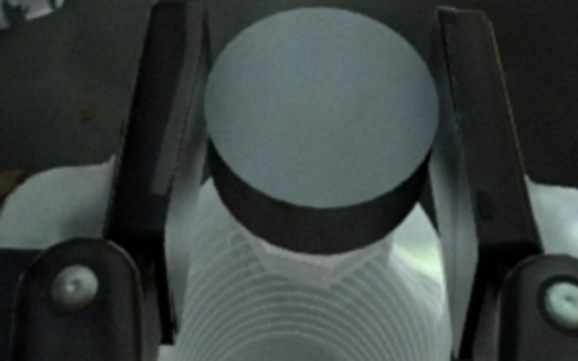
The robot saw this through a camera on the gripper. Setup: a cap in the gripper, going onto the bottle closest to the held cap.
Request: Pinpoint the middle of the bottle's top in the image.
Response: (315, 186)

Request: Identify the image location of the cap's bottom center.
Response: (318, 149)

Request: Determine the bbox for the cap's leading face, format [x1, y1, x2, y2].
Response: [208, 59, 428, 255]

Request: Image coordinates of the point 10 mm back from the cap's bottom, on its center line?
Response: (320, 107)

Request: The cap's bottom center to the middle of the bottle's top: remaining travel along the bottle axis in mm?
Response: 21.0 mm

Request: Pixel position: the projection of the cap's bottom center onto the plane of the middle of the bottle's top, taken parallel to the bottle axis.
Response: (311, 210)

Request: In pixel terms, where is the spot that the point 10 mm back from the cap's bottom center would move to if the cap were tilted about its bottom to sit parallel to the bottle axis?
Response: (321, 115)

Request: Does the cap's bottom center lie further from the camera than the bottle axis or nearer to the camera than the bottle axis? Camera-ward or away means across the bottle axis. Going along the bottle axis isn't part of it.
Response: Nearer

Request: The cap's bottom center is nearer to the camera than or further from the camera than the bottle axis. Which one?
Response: Nearer

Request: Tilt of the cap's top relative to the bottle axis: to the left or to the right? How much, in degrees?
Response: 2 deg left

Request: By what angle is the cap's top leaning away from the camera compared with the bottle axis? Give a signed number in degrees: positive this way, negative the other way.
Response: 6

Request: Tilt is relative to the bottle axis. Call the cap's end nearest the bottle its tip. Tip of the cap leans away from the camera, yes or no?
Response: No
